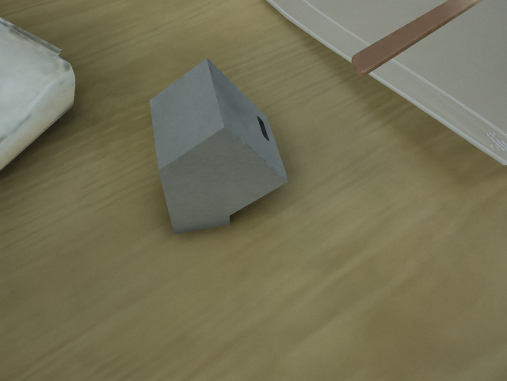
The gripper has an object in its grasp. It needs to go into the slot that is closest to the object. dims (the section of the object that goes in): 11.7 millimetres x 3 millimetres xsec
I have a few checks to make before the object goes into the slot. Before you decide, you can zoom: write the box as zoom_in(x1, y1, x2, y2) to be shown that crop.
zoom_in(220, 0, 480, 260)
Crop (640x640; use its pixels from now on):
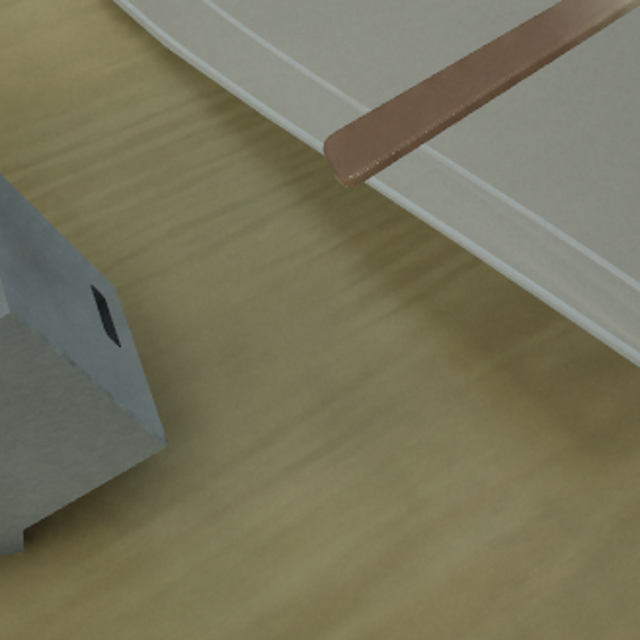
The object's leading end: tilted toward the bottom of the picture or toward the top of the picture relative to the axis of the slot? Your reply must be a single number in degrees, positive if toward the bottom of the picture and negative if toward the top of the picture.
-1
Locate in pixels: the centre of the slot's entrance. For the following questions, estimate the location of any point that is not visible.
(105, 315)
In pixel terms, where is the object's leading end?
(331, 167)
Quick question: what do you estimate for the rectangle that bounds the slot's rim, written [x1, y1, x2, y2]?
[89, 281, 122, 349]
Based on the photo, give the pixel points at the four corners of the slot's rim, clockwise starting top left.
(89, 281), (104, 297), (122, 349), (106, 334)
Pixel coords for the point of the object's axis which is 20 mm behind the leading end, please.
(436, 103)
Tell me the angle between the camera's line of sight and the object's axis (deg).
88
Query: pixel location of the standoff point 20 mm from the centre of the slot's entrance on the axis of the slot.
(193, 259)
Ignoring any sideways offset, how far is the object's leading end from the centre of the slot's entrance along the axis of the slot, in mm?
49.4 mm
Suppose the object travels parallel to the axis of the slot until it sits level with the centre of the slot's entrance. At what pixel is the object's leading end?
(101, 314)
